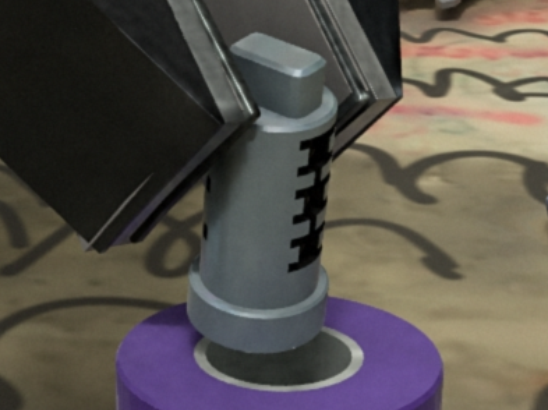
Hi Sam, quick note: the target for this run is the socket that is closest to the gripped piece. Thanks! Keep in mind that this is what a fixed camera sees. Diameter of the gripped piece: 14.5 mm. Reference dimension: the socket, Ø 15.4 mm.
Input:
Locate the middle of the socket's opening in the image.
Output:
(278,353)
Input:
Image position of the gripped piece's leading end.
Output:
(255,313)
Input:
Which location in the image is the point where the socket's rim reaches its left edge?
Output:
(205,351)
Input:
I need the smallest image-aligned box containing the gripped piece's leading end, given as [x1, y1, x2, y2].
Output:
[186, 274, 324, 356]
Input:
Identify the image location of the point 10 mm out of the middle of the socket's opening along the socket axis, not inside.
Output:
(280,265)
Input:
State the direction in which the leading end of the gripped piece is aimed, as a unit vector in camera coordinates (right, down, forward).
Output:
[-0.03, 0.83, 0.55]
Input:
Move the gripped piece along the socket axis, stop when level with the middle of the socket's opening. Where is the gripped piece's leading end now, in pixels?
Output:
(255,347)
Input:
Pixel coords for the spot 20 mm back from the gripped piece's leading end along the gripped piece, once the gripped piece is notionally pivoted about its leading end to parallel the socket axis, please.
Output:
(258,132)
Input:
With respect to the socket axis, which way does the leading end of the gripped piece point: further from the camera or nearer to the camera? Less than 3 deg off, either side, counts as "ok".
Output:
further
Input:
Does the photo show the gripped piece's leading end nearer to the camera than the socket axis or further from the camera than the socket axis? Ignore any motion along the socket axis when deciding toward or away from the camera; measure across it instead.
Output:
further
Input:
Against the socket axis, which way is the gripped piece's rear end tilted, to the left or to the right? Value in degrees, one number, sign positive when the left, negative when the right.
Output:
-3.2
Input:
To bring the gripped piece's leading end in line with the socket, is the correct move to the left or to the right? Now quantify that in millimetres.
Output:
2.5 mm right
